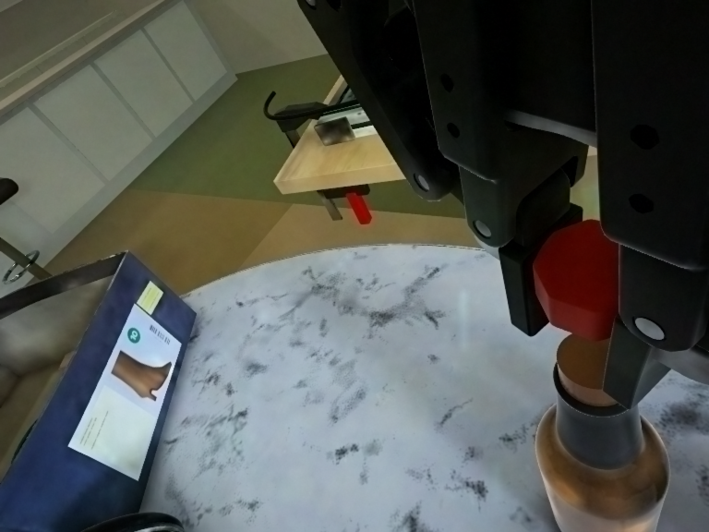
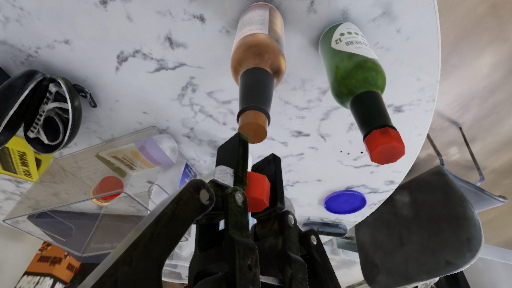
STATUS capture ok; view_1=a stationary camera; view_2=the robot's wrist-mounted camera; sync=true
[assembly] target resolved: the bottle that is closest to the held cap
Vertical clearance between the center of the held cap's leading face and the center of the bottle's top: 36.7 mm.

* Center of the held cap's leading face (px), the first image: [592, 293]
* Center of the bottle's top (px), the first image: [593, 358]
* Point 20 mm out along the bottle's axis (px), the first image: [591, 319]
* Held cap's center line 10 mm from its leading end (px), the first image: [592, 270]
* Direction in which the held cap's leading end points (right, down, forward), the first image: [0.41, 0.55, 0.72]
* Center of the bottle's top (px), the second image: [252, 133]
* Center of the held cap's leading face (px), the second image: [249, 181]
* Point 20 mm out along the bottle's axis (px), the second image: [250, 155]
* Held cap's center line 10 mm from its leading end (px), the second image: [247, 197]
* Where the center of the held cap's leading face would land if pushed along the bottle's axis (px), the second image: [252, 138]
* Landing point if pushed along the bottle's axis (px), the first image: [595, 370]
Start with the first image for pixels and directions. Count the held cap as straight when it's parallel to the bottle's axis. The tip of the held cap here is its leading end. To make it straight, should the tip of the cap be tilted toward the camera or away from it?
The tip should be tilted 8° toward the camera.
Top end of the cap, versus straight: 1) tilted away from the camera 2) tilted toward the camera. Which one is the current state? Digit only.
2
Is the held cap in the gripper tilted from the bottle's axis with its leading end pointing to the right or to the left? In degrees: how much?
1° left
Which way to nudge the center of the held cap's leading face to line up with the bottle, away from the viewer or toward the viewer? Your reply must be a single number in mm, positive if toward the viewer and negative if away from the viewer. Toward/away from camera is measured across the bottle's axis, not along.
-4.3
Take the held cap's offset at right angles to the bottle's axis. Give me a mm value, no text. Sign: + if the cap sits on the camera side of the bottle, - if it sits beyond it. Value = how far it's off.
4.3
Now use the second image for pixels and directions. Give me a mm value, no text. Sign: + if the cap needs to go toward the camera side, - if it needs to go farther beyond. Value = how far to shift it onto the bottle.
4.3
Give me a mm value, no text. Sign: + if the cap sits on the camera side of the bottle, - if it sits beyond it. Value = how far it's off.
-4.3
